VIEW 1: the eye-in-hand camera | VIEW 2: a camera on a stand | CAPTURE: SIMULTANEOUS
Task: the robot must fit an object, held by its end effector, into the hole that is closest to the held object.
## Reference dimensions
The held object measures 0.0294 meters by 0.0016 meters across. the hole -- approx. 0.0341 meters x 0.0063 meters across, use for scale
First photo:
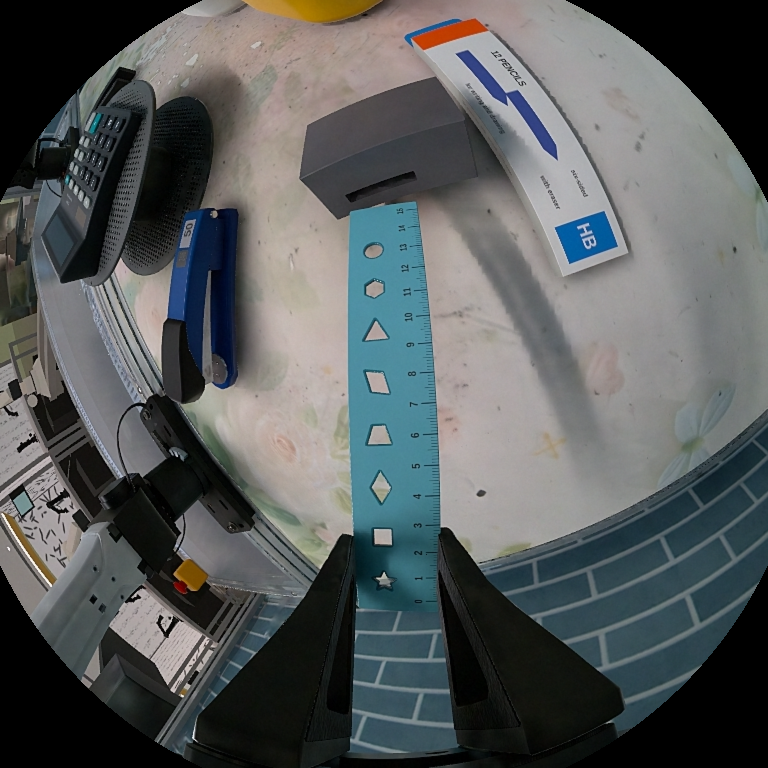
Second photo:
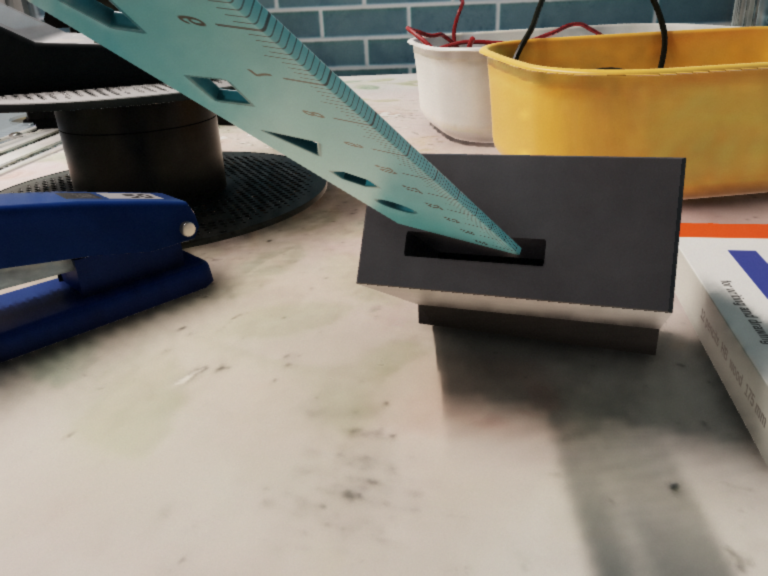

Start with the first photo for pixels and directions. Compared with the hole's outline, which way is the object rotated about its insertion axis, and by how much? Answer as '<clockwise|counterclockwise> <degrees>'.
clockwise 11

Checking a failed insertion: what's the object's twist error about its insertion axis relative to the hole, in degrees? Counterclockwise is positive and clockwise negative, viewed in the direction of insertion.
-11°

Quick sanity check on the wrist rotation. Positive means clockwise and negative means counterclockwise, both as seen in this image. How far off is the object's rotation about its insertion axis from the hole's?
11°

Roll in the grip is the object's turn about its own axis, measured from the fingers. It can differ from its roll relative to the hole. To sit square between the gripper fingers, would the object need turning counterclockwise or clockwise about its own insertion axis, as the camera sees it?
Clockwise

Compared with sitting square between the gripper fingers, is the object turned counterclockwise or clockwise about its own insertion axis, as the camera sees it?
Counterclockwise

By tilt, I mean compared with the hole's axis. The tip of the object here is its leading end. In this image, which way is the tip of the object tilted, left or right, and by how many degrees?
Right, 4 degrees

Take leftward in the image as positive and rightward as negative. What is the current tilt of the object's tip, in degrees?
-4°
